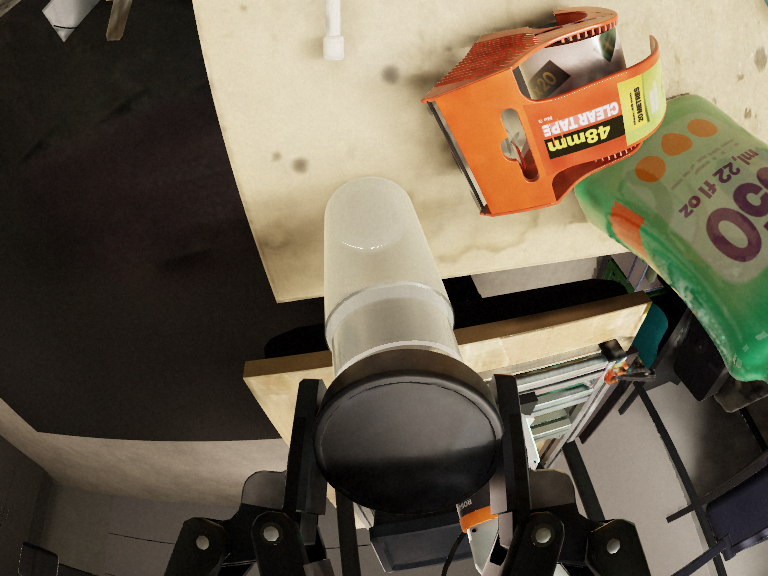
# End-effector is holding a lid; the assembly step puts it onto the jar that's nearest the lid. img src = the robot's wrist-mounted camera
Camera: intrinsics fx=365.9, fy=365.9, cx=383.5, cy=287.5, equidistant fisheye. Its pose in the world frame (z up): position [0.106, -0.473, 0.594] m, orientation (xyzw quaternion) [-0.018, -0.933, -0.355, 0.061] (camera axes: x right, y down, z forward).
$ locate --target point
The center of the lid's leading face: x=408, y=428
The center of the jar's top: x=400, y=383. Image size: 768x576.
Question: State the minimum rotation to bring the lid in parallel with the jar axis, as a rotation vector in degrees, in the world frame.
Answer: [-26, -11, 0]

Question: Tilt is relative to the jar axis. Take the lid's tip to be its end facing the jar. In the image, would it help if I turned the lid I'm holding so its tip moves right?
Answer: No

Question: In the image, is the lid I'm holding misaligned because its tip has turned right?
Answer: Yes

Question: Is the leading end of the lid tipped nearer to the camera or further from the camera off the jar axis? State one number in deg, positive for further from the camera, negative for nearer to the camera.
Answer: 27.2

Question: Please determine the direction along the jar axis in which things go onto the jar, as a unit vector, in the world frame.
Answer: [0.00, 0.00, -1.00]

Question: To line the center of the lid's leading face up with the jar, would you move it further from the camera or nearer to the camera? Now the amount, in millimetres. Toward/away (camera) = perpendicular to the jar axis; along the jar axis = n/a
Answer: 1 mm further
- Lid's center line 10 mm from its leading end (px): x=407, y=451
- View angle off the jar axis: 57.3 degrees
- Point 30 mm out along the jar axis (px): x=417, y=473
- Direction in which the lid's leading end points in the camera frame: [0.06, -0.27, 0.96]
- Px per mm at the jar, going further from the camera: 1.7
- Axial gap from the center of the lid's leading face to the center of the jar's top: 16 mm
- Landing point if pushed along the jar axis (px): x=399, y=382
